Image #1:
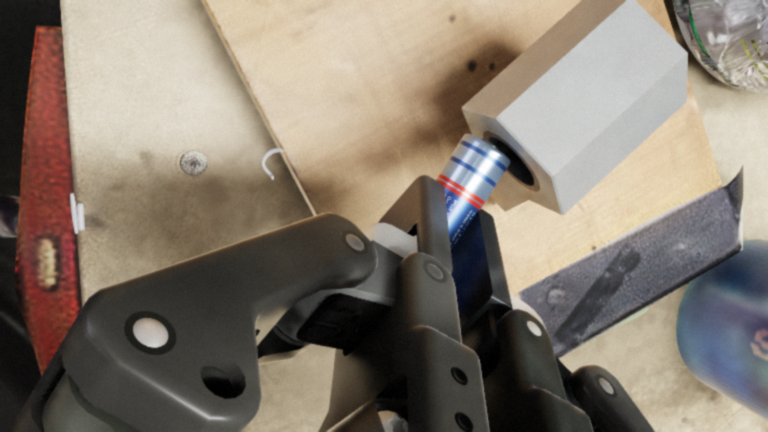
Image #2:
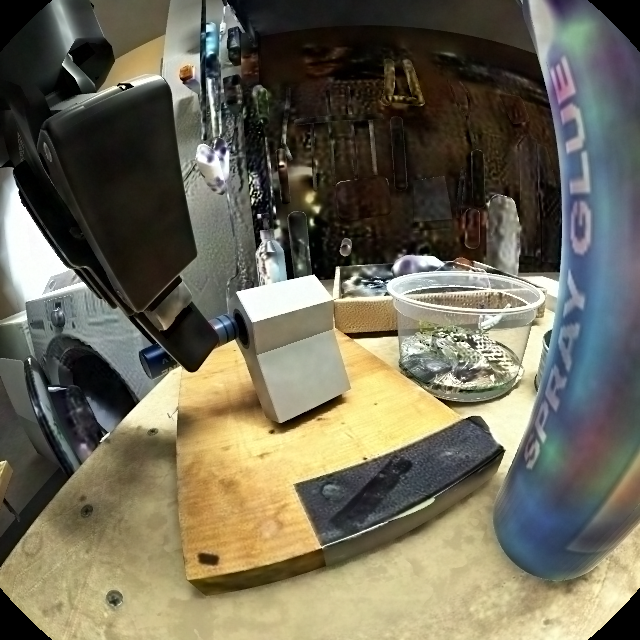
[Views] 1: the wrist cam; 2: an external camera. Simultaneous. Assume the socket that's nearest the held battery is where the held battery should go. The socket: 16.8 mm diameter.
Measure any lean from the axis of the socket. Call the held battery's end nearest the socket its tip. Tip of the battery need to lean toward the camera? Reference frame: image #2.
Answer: Yes
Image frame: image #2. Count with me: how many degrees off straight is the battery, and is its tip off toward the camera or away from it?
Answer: 16 degrees, away from the camera.
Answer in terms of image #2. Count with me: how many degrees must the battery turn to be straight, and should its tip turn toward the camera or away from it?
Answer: 16 degrees, toward the camera.
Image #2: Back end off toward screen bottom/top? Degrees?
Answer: Toward screen bottom, 7°
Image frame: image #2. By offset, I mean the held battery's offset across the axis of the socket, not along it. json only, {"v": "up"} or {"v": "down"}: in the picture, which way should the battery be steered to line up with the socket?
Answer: {"v": "down"}
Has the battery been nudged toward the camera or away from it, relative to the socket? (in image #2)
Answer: Away from it
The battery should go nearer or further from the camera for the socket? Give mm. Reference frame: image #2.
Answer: Nearer, 7.1 mm.
